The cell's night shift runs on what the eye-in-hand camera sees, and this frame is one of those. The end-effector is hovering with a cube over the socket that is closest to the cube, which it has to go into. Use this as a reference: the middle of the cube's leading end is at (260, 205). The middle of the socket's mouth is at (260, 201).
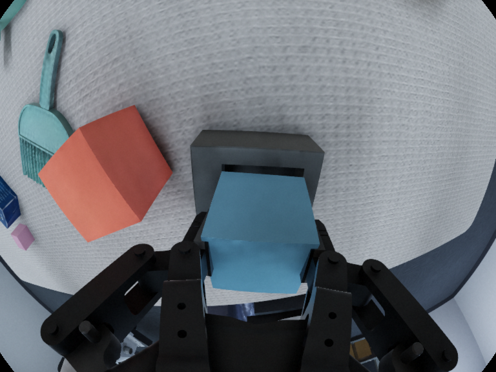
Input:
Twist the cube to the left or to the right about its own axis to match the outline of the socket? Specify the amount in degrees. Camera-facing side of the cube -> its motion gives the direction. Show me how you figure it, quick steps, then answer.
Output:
Across its leading end, its midline runs from (223, 203) to (297, 208)
Matched to the socket, that would run from (223, 202) to (297, 208)
So it's rolled about 1° to the left
Final answer: right, 1°
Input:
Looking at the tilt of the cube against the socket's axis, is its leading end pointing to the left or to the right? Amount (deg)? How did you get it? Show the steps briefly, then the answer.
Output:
Leading end at (260, 205)
50 mm back along its center line: (256, 271)
If it were straight, that would be at (266, 265)
The difference has a component of 10.2 px to the left
At about 2.06 px/mm, that's 10.2 / 2.06 = 5.0 mm
Its rear end leans asin(5.0 / 50) = 6° that way, so its leading end points to the right
Final answer: right, 6°
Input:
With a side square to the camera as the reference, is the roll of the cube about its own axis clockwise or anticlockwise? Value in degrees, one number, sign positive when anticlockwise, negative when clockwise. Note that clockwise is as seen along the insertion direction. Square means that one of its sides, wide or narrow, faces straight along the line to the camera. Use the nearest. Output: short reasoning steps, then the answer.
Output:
Across its leading end, its midline runs from (223, 203) to (297, 208)
Square to the camera, that would run from (223, 203) to (297, 207)
So it's rolled about 2° clockwise
Final answer: -2
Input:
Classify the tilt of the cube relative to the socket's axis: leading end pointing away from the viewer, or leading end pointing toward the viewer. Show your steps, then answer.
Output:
If it were straight, the cube would be seen about 35° from end-on
It's seen about 42° from end-on
Its rear end leans 42 - 35 = 7° away from the viewer, so its leading end points toward the viewer
Final answer: toward
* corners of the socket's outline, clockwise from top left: (221, 164), (304, 168), (291, 231), (222, 229)
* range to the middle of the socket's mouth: 14.3 cm
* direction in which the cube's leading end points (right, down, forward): [0.08, -0.59, 0.81]
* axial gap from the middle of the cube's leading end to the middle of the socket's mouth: 6.3 mm
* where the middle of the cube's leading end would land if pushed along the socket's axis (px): (260, 200)
